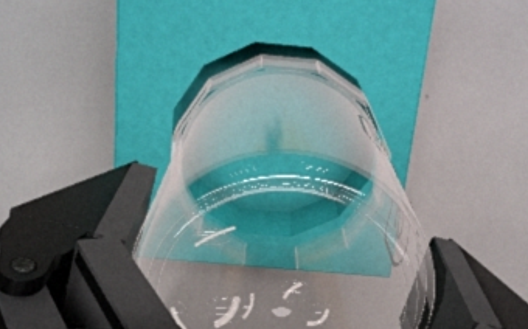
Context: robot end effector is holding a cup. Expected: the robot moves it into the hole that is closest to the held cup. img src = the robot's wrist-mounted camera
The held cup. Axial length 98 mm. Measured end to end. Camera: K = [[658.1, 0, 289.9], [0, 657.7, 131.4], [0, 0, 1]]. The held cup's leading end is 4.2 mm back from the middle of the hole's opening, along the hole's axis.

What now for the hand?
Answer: Move the cup 0.21 cm left and 0.33 cm closer to the camera. Then guide it straight in.
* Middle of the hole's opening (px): (273, 144)
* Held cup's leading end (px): (279, 156)
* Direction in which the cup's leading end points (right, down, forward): [-0.02, -0.31, 0.95]
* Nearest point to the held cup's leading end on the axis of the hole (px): (273, 148)
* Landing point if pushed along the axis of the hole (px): (279, 152)
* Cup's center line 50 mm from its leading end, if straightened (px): (279, 215)
